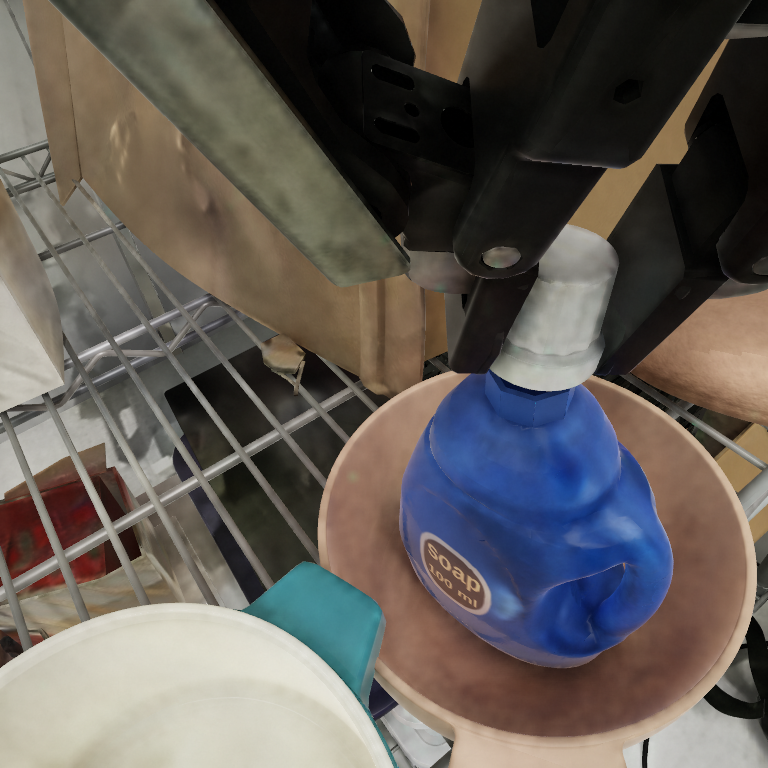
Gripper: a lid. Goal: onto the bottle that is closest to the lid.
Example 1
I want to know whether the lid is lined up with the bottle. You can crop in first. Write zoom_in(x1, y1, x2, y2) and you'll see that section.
zoom_in(330, 210, 660, 540)
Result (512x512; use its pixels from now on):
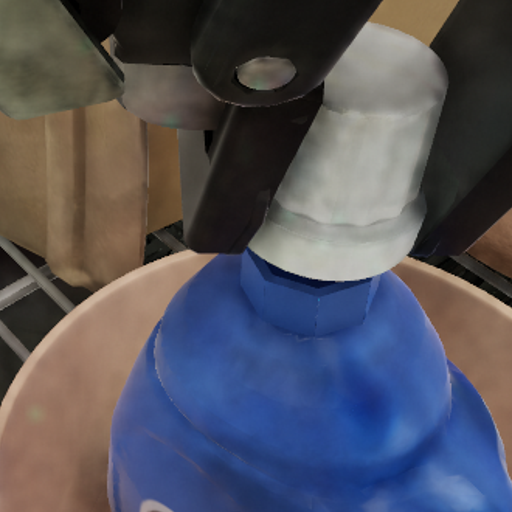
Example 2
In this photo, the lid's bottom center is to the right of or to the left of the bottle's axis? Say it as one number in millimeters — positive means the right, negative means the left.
0
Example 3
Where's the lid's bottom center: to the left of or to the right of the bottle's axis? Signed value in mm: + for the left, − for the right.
0
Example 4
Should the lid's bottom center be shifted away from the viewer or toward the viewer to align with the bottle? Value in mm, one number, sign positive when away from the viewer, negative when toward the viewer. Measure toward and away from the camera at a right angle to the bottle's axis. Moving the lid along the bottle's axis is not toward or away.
+4
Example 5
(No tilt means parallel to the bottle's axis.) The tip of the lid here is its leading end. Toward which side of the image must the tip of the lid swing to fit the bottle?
Right
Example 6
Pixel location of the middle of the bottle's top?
(313, 244)
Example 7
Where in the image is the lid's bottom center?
(321, 215)
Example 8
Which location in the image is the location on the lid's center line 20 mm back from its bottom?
(354, 86)
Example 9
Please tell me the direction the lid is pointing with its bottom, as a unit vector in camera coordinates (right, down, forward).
[-0.02, 0.71, 0.71]
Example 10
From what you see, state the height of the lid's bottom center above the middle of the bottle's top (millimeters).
9 mm
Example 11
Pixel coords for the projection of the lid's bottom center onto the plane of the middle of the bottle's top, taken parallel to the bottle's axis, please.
(314, 264)
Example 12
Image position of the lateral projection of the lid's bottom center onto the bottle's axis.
(320, 195)
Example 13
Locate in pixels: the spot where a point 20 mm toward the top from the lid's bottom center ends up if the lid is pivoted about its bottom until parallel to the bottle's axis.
(338, 89)
